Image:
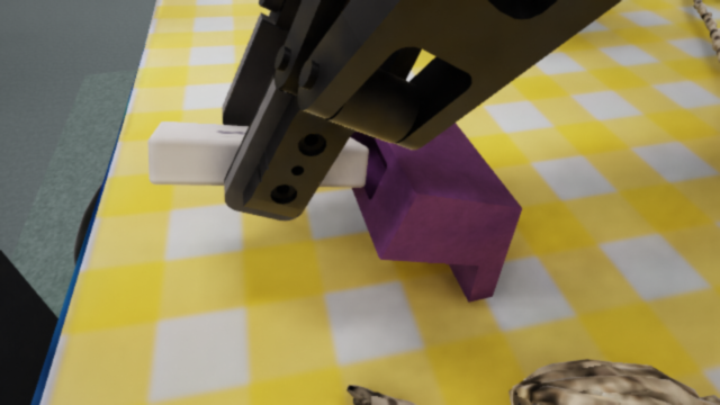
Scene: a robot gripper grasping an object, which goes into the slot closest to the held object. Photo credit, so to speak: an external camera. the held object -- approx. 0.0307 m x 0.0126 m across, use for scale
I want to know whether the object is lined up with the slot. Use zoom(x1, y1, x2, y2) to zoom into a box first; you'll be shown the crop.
zoom(70, 0, 410, 340)
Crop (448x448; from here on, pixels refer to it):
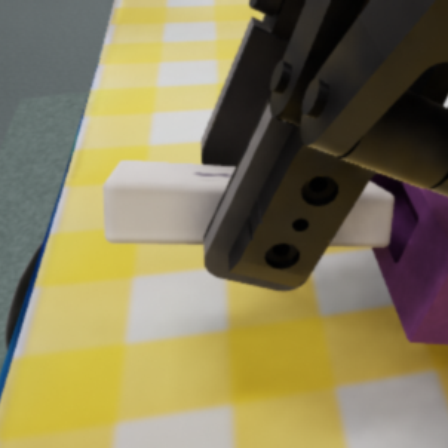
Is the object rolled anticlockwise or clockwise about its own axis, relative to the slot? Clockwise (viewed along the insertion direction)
anticlockwise
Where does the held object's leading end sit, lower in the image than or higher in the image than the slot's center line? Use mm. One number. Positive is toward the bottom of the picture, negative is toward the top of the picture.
+2
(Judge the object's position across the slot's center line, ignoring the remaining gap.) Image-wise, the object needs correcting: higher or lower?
Higher
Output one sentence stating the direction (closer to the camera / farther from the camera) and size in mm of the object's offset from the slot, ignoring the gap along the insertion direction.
The object is 1 mm farther from the camera.
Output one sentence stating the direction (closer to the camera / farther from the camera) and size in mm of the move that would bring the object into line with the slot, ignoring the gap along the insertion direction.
Move it 1 mm closer to the camera.
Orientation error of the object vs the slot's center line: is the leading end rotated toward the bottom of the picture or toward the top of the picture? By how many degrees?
up, 7°
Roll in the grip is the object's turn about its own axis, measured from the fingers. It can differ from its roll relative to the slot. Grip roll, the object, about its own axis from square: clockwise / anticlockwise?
anticlockwise
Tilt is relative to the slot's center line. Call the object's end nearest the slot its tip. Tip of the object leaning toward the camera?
Yes
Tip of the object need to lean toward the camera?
No
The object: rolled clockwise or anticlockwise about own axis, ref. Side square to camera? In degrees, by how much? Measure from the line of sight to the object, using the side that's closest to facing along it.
clockwise, 12°
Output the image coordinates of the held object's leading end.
[374, 207]
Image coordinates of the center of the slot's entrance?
[388, 202]
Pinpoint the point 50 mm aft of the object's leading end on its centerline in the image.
[157, 199]
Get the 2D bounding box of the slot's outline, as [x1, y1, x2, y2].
[363, 144, 419, 266]
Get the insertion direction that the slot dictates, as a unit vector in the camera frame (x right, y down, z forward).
[0.90, 0.11, 0.43]
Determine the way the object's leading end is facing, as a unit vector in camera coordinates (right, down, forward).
[0.95, 0.00, 0.32]
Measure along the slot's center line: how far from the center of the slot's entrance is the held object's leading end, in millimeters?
3 mm
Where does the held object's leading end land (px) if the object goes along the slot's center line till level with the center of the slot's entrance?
[385, 209]
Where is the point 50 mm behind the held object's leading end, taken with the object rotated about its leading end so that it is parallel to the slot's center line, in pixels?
[159, 171]
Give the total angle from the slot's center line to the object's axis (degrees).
9°
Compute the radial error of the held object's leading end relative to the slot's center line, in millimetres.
2 mm
